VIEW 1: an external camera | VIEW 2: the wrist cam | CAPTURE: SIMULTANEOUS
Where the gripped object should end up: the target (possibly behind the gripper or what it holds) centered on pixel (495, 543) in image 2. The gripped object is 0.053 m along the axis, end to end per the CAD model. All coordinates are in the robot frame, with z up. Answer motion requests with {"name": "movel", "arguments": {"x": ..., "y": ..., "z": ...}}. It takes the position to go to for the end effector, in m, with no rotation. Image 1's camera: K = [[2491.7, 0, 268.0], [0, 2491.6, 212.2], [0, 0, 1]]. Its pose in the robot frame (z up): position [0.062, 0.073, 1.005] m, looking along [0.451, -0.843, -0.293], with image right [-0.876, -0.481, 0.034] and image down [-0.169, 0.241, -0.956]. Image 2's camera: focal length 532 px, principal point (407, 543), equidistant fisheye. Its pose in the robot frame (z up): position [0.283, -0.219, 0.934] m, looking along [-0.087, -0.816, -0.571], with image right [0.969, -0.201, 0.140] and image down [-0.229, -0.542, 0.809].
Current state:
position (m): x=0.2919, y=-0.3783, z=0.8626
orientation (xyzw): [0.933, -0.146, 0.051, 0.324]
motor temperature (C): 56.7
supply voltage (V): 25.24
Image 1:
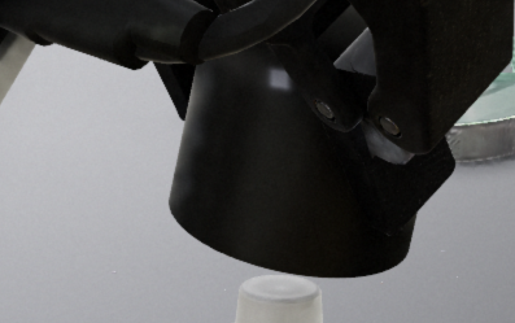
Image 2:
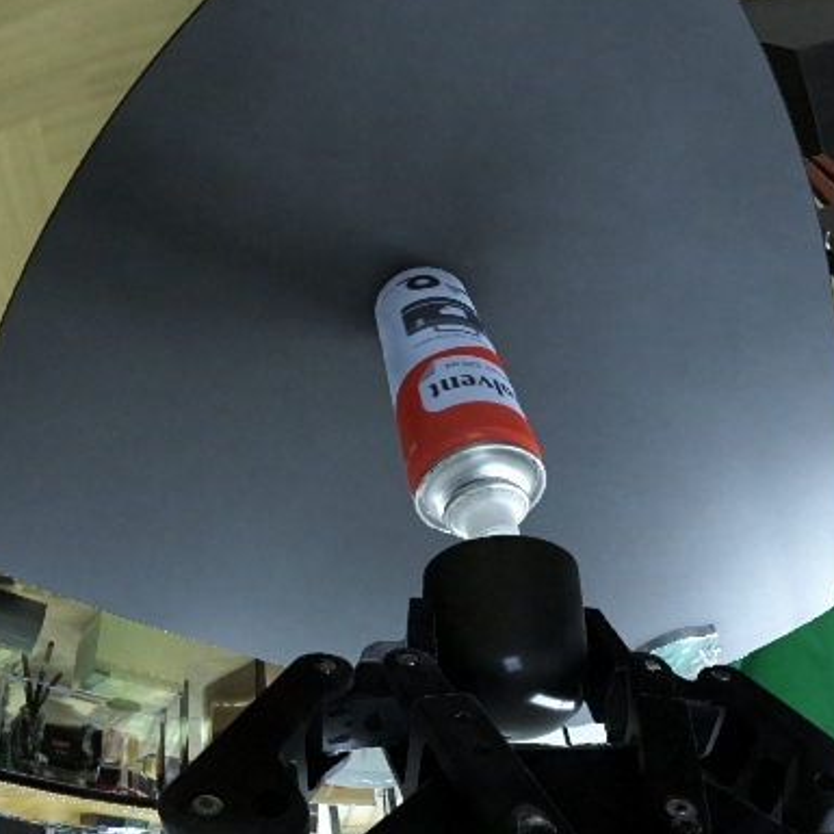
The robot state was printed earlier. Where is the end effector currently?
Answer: x=0.2919, y=-0.3783, z=0.8626
